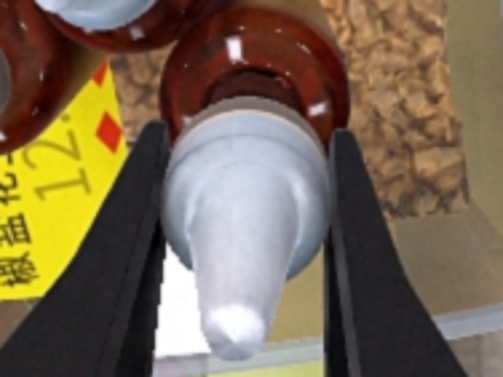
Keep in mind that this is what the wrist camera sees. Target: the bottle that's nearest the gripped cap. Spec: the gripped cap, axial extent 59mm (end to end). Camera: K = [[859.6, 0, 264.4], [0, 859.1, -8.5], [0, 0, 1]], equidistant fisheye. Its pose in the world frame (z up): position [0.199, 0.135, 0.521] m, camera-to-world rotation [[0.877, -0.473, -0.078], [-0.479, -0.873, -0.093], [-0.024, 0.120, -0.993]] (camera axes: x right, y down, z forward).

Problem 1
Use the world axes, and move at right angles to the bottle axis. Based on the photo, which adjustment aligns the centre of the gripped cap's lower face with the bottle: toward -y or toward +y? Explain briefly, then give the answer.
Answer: Move to the right ≈ -0.7 mm, along [0.81, -0.59, 0.00]
Move further from the camera ≈ 5.3 mm, along [-0.59, -0.81, 0.00]
y: -0.7 × -0.59 + 5.3 × -0.81 = -3.9 mm
Answer: -y
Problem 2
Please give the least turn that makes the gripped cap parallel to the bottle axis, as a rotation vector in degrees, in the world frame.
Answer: [-1, -1, 0]
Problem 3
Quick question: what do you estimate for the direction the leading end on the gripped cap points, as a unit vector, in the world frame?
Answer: [-0.01, 0.02, -1.00]
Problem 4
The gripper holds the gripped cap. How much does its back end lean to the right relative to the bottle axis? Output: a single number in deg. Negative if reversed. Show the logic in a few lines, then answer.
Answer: Leading end at (248, 171)
50 mm back along its center line: (238, 306)
If it were straight, that would be at (231, 302)
The difference has a component of 8.1 px to the right
At about 8.23 px/mm, that's 8.1 / 8.23 = 1.0 mm
Its back end leans asin(1.0 / 50) = 1° that way, so its leading end points to the left
Answer: 1
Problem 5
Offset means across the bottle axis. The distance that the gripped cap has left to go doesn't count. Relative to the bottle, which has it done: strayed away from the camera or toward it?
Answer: toward
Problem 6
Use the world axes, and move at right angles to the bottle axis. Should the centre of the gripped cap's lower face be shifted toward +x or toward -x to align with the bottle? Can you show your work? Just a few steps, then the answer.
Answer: Move to the right ≈ -0.7 mm, along [0.81, -0.59, 0.00]
Move further from the camera ≈ 5.3 mm, along [-0.59, -0.81, 0.00]
x: -0.7 × 0.81 + 5.3 × -0.59 = -3.7 mm
Answer: -x
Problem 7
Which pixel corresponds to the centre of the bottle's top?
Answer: (249, 138)
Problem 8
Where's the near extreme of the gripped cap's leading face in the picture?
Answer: (259, 96)
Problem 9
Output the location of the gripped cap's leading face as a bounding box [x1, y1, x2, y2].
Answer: [169, 95, 327, 243]
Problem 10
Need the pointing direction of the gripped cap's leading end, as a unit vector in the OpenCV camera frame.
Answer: [0.01, -0.13, 0.99]
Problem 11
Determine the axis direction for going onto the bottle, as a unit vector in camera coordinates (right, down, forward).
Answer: [0.02, -0.12, 0.99]
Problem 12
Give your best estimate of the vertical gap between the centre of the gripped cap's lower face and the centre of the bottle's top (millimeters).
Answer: 38.2
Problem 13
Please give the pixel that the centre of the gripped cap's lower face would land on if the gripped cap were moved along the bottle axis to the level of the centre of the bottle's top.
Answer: (256, 115)
